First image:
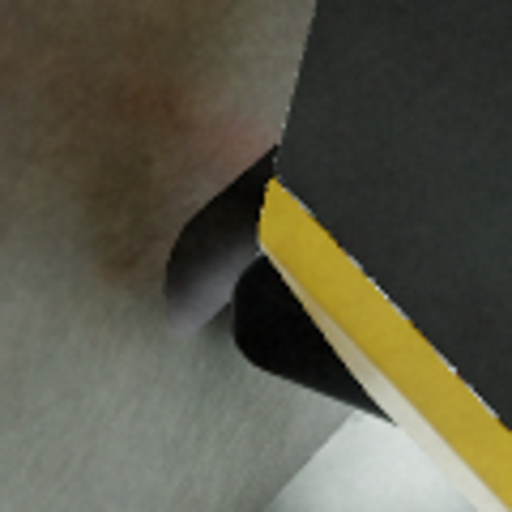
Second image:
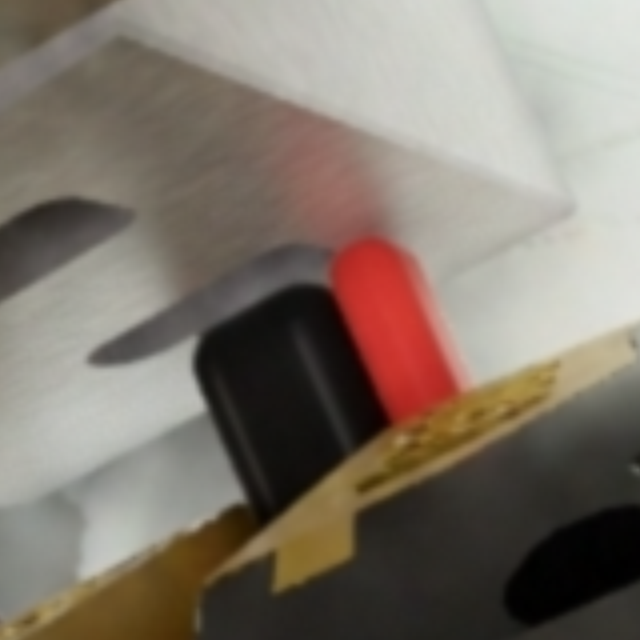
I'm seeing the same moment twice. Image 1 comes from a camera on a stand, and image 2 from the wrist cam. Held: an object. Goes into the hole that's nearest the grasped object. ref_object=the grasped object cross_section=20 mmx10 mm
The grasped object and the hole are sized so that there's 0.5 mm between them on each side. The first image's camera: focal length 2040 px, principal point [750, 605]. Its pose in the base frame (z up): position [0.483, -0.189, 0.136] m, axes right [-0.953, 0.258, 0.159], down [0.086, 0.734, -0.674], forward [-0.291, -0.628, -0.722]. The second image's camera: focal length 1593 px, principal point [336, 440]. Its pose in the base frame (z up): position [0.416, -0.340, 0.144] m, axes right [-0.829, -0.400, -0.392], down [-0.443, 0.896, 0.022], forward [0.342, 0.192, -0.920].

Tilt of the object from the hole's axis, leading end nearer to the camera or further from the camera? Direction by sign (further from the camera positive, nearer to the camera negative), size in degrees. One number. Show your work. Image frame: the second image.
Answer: If it were straight, the object would be seen about 76° from end-on
It's seen about 75° from end-on
Its tail end leans 76 - 75 = 1° nearer to the camera, so its leading end points further from the camera
=> 1
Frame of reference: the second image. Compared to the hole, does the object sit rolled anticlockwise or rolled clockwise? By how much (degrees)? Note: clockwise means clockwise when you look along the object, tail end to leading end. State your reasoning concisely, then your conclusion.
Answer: Across its leading end, its midline runs from [196, 337] to [394, 231]
Matched to the hole, that would run from [200, 337] to [391, 230]
So it's rolled about 4° clockwise
=> 4° clockwise
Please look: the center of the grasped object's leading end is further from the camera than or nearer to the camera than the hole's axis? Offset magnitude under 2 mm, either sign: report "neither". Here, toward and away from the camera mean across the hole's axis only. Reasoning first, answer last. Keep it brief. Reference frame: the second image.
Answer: The second image: leading end at [293, 285], hole at [206, 308]
The first image: leading end at [282, 259], hole at [244, 230]
Let g be the gap along the axis, d the offset away from the second image's camera, and s the offset to the right in the second image
s ≈ 7.0 mm
In the second image it looks 1.0 mm out along the axis: 0.97 g + 0.25 d - 0.01 s = 1.0
In the first image it looks 1.0 mm across the axis (down is positive): 0.94 d - 0.35 s = 1.0
Solving: g = 0.2 mm, d = 3.7 mm
=> further
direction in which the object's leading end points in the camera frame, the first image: [-0.91, -0.39, 0.17]
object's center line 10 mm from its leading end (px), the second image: [342, 397]
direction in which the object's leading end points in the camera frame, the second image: [-0.39, -0.91, 0.16]
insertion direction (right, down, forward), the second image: [-0.39, -0.91, 0.14]
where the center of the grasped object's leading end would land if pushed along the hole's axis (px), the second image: [292, 284]
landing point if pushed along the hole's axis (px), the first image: [280, 258]
